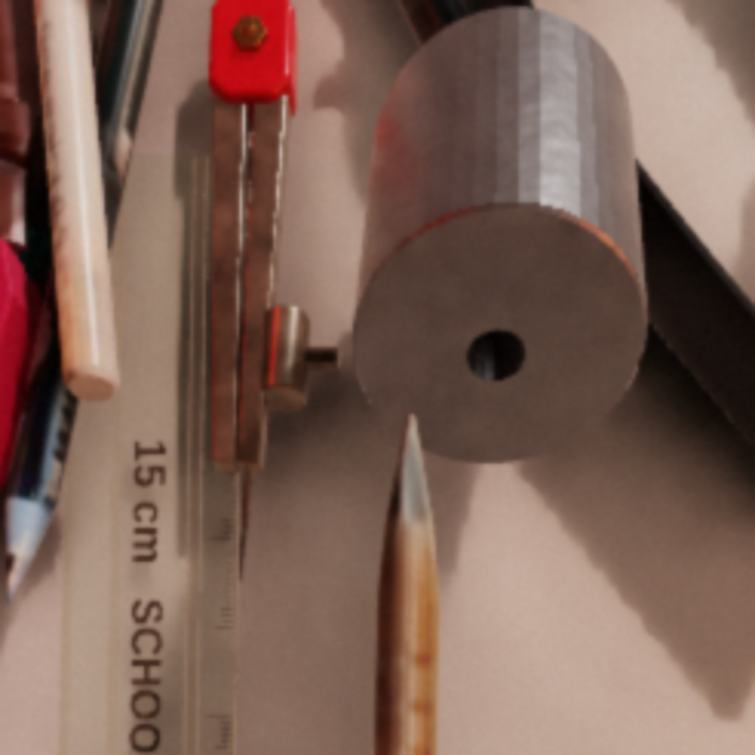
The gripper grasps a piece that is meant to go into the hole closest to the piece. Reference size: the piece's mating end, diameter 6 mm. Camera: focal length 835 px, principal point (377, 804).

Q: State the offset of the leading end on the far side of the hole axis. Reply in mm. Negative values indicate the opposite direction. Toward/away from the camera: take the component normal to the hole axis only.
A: -4.6
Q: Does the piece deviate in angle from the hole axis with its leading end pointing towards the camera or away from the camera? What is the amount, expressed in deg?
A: towards, 26°
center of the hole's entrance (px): (495, 356)
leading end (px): (410, 416)
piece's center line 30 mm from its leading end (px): (405, 682)
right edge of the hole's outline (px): (525, 356)
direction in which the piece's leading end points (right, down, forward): [0.02, -1.00, -0.07]
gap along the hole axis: 15.1 mm
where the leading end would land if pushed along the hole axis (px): (417, 322)
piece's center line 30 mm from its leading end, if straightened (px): (394, 641)
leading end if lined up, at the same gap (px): (494, 448)
